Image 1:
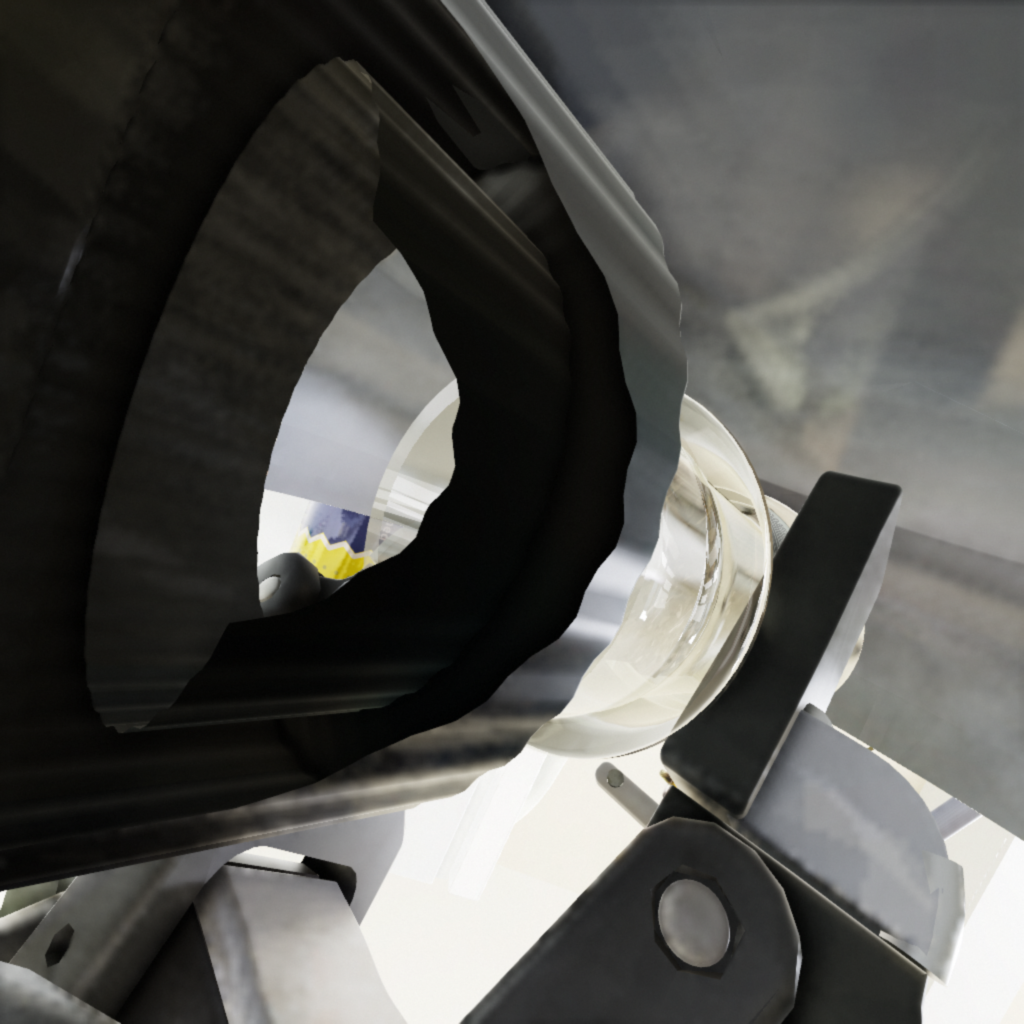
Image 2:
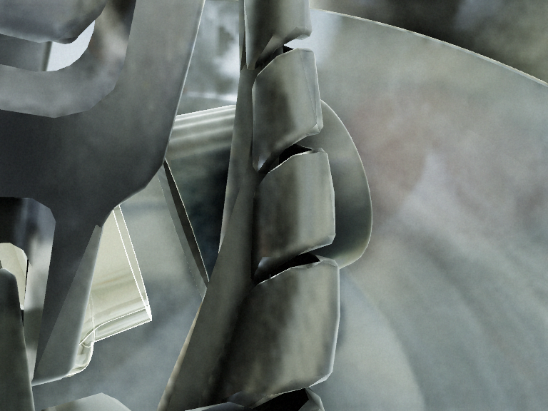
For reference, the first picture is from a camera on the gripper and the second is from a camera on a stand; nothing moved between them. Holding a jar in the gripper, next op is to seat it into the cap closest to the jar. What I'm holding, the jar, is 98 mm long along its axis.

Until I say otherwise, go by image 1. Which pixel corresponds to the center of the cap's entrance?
(386, 457)
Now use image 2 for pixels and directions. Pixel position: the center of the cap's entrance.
(181, 227)
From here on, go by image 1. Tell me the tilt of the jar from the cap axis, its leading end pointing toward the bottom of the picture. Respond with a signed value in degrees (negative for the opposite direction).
-1.6
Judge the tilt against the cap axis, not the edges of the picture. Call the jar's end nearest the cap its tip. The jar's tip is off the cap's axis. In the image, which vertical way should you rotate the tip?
Down
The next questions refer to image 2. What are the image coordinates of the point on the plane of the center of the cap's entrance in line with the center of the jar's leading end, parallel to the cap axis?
(179, 219)
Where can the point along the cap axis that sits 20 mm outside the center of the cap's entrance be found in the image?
(80, 262)
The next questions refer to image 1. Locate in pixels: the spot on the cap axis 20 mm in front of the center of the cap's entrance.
(549, 516)
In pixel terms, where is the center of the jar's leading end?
(475, 522)
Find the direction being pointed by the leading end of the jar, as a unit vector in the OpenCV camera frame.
[-0.62, -0.24, -0.75]
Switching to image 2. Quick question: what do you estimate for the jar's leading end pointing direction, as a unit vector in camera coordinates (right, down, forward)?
[0.91, -0.28, 0.31]
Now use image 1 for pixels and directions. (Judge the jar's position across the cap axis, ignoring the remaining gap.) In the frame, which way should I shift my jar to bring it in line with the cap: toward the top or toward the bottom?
top
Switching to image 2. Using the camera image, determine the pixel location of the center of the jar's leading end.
(126, 237)
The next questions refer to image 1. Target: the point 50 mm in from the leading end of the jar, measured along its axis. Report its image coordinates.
(680, 590)
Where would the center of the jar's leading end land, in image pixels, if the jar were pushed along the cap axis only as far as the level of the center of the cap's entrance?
(373, 492)
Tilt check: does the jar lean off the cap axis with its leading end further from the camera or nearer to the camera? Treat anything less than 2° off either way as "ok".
ok
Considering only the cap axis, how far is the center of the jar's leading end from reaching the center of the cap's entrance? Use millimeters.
10.5 mm
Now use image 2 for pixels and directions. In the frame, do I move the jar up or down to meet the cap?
down
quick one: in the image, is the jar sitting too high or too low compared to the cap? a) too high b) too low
a
